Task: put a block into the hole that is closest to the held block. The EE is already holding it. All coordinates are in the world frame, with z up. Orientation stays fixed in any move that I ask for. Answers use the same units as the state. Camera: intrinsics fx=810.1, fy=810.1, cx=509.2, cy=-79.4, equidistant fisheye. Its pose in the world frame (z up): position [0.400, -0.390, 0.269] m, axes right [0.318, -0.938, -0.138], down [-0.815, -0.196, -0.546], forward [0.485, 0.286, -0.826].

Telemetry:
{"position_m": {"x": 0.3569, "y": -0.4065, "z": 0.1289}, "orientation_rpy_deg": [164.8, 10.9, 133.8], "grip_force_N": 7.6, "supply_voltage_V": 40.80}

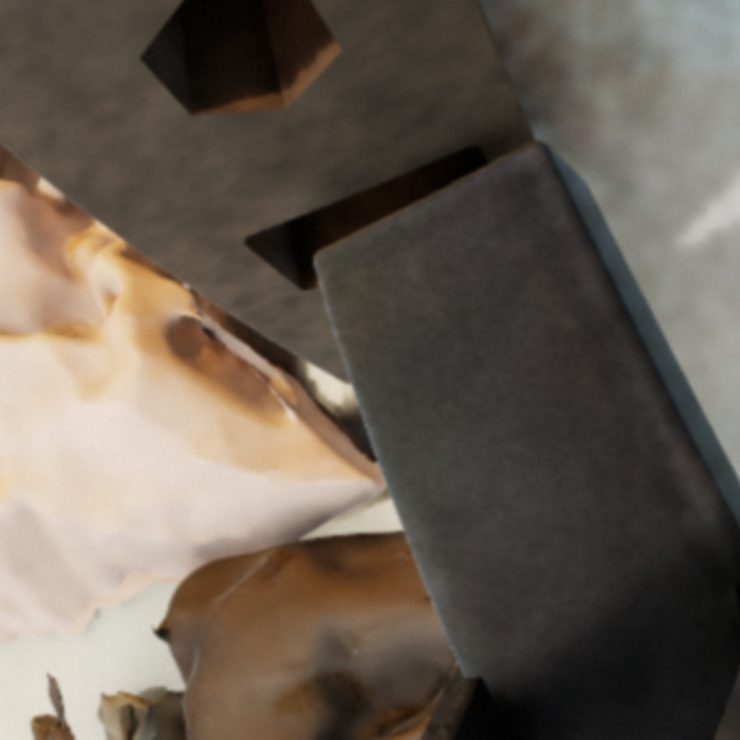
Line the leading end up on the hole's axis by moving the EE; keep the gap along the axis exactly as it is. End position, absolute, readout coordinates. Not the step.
{"x": 0.3461, "y": -0.3964, "z": 0.1227}
